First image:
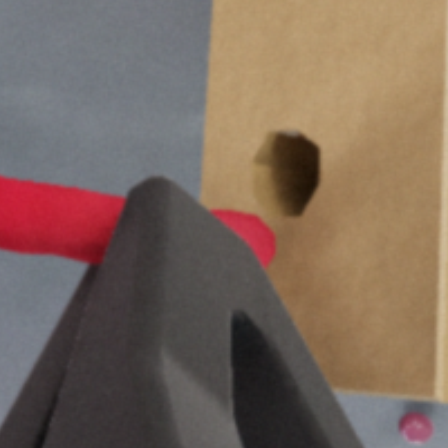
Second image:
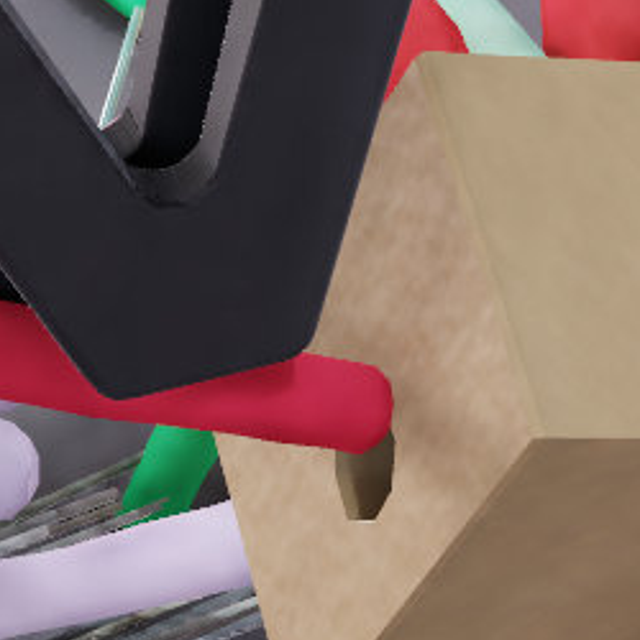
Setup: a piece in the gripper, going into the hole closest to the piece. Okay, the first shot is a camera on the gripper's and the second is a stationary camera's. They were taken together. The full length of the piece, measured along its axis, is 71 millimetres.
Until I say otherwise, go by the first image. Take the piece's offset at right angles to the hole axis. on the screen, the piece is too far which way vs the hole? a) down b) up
a
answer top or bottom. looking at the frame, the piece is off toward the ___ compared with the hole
bottom
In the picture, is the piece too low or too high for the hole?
It's too low in the picture.
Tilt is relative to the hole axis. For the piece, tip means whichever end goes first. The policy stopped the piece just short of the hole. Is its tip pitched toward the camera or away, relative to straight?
Its tip is pitched away from the camera.
